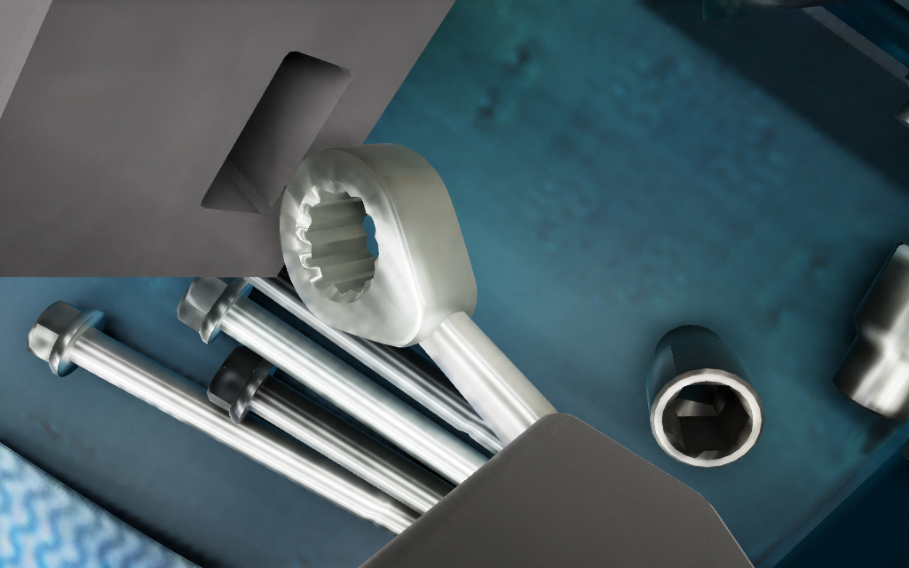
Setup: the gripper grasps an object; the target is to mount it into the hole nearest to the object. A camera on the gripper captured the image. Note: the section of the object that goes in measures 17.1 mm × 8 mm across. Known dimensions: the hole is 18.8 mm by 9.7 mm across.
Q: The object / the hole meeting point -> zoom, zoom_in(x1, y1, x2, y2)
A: zoom_in(50, 0, 590, 540)
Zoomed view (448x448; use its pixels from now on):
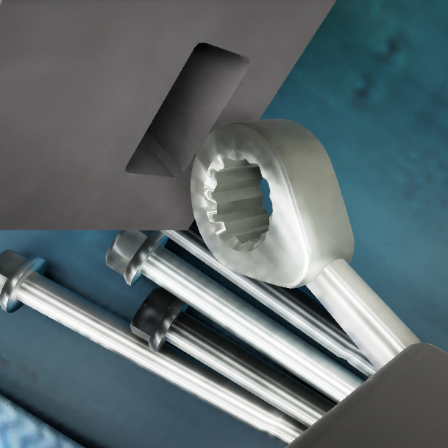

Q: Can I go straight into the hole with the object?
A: Not yet. Roll the object 14° clockwise, as seen from its tail end. Then slide it straight in.

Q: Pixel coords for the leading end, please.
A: (221, 149)

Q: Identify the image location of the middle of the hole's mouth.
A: (188, 115)

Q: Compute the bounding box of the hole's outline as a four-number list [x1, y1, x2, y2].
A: [122, 40, 253, 177]

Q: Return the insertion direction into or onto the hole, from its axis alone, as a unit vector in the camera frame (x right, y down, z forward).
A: [-0.63, -0.67, 0.39]

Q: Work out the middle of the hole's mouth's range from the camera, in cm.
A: 8.4 cm

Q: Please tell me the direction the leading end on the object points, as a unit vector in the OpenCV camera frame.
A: [-0.63, -0.67, 0.39]

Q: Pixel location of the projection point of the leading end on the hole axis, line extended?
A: (220, 150)

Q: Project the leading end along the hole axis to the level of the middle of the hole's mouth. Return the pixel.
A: (189, 115)
